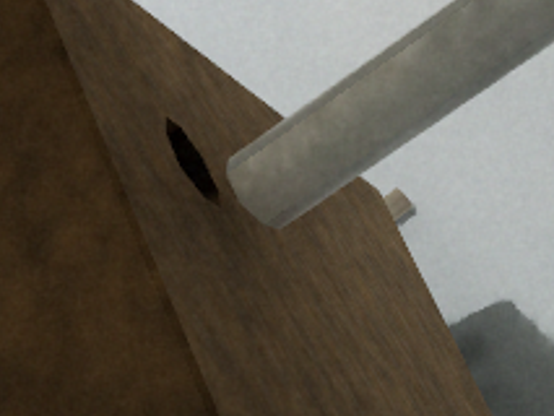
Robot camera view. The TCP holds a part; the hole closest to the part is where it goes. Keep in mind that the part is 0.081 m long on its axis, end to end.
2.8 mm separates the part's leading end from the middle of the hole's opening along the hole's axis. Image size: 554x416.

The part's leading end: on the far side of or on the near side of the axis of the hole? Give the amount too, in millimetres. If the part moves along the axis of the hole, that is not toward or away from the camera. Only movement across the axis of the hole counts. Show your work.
Leading end at [253, 194], hole at [192, 162]
Gap along the axis ≈ 2.8 mm
Pushed straight in, it lands at [225, 209]
Its miss has a component of 3.8 px to the far side
Scale that way ≈ 2.82 px/mm
Offset = 3.8 / 2.82 = 1.3 mm
Answer: far side, 1.3 mm
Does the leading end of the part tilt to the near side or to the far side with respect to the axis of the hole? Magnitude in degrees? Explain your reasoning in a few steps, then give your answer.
If it were straight, the part would be seen about 77° from end-on
It's seen about 68° from end-on
Its tail end leans 77 - 68 = 9° to the near side, so its leading end points to the far side
Answer: far side, 9°
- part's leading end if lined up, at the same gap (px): [220, 146]
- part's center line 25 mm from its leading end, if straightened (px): [518, 50]
